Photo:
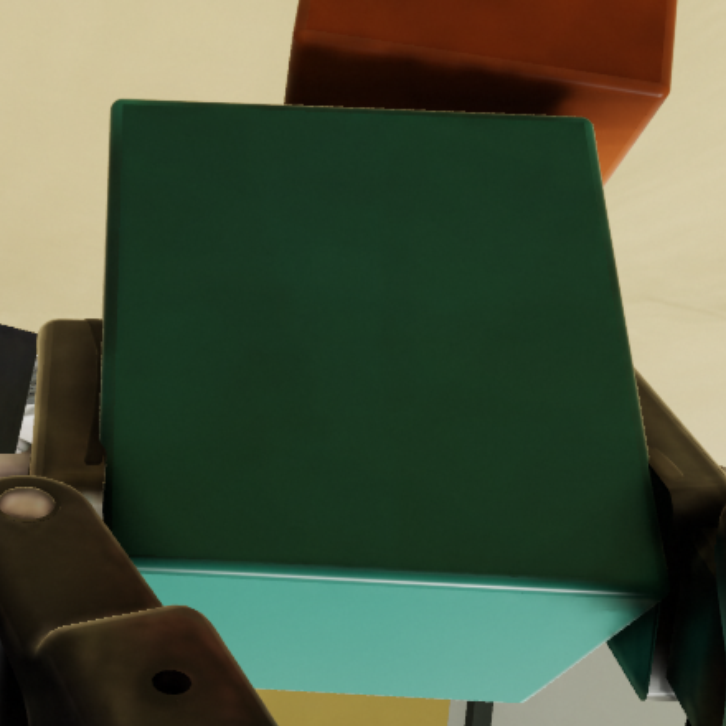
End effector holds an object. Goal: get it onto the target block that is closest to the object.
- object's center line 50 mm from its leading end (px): (335, 644)
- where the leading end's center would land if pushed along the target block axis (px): (331, 134)

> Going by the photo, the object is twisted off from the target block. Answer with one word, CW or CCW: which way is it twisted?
CW

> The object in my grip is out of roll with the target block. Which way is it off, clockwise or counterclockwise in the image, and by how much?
Clockwise, by 3°.

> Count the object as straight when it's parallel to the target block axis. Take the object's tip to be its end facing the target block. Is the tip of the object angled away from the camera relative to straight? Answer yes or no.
yes

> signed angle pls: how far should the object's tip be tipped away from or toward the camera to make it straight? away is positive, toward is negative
-9°

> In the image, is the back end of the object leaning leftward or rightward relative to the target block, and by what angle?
Rightward, 11°

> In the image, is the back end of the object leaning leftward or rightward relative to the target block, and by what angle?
Rightward, 11°

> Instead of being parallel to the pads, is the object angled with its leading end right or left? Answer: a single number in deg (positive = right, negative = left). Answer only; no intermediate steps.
2

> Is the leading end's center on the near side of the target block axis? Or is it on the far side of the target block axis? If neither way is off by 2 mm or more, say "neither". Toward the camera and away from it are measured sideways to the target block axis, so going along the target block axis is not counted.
far side
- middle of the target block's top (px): (449, 138)
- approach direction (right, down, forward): [0.22, -0.92, 0.33]
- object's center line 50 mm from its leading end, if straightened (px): (246, 644)
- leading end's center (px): (318, 215)
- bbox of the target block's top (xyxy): [272, 37, 678, 223]
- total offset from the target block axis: 14.1 mm
